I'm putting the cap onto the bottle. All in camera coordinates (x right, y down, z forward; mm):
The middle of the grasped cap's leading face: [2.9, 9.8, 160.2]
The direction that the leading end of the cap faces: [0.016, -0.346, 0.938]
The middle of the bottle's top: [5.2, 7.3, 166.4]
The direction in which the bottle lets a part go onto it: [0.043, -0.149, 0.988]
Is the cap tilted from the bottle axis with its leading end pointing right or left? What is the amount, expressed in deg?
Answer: 1 degree left
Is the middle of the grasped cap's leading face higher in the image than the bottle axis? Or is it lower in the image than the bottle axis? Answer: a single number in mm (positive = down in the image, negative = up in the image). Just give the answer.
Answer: +1.6
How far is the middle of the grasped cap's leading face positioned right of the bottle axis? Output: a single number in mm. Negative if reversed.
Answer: -1.9
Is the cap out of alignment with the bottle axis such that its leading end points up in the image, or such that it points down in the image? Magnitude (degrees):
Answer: 12 degrees up
